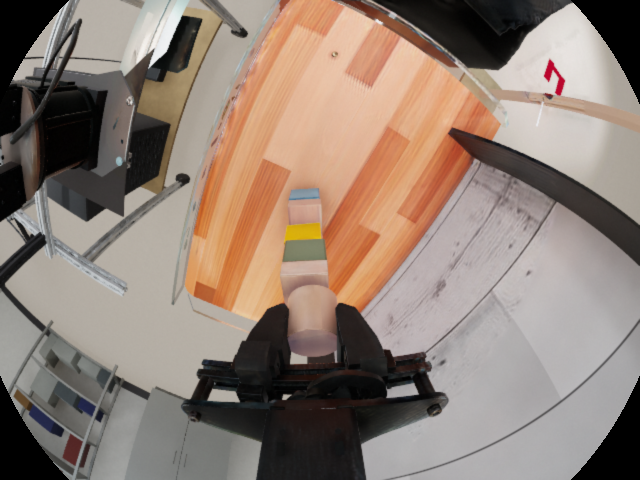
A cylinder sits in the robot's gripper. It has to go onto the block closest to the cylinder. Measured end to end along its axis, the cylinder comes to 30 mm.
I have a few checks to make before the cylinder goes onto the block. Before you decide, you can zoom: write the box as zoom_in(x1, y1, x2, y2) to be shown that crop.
zoom_in(270, 250, 400, 380)
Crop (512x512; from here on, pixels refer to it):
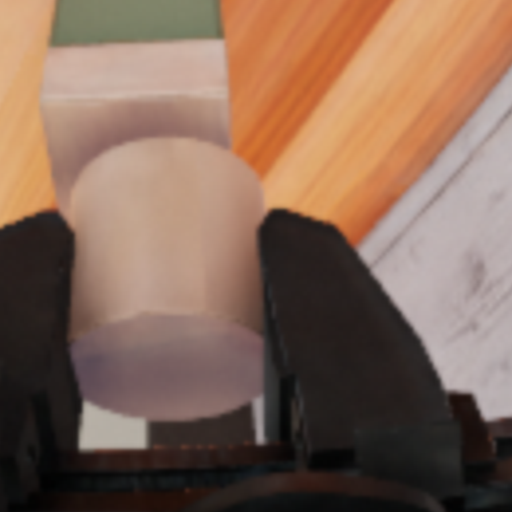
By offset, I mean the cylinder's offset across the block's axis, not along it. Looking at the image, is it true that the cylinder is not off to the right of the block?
No
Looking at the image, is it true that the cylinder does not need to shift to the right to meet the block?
Yes
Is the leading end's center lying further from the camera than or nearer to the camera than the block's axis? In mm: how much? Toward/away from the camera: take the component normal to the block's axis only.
Nearer, 3.1 mm
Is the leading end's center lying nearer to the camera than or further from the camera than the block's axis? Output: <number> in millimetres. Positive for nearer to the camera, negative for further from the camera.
3.1
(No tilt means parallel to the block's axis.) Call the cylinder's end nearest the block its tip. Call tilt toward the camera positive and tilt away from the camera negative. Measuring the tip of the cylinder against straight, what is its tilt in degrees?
+4°
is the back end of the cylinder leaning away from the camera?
yes
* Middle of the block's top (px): [139, 166]
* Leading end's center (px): [167, 201]
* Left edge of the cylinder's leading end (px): [71, 200]
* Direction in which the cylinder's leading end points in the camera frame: [-0.03, -0.57, 0.82]
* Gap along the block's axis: 11.1 mm
